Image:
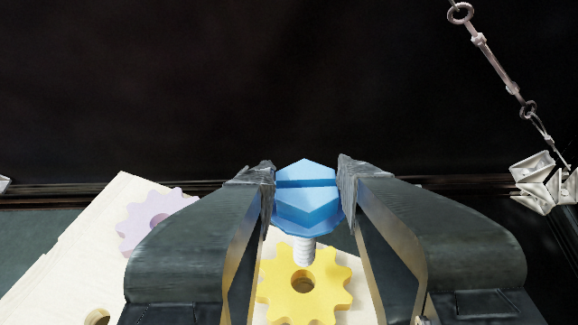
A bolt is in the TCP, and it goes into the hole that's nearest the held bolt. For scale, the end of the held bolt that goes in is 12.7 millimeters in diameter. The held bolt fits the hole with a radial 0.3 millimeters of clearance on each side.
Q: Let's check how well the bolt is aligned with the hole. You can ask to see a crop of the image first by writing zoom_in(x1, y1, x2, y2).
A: zoom_in(230, 160, 380, 310)
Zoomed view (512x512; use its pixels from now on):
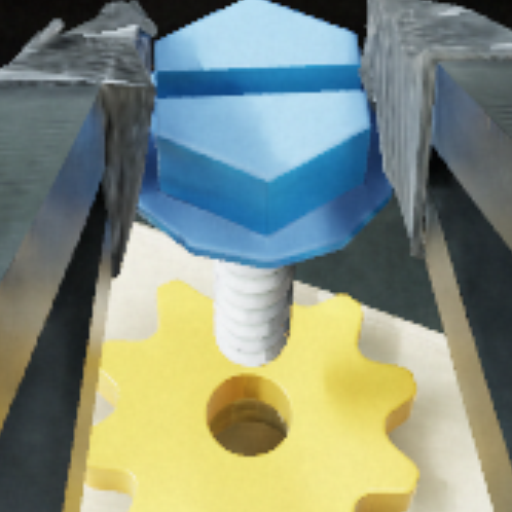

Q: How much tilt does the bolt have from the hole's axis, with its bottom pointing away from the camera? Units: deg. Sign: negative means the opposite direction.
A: -1

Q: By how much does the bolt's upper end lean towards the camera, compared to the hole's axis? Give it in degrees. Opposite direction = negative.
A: -1

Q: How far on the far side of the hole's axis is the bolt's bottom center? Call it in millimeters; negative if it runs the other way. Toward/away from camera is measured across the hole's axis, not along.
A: 4.2

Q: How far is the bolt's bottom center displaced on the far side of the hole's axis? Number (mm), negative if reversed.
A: 4.2

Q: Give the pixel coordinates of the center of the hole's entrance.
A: (249,414)

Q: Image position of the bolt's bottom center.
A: (252,332)

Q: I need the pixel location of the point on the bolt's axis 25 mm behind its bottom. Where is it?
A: (255,240)

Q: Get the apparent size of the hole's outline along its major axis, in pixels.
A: 86

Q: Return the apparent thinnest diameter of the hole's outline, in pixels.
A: 81

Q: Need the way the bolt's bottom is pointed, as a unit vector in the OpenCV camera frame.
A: [0.02, 0.67, 0.74]

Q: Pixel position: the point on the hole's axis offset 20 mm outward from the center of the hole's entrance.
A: (251,354)

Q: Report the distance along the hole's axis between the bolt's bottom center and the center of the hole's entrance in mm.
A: 18.7 mm

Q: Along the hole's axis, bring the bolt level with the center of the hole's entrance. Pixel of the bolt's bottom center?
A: (250,388)
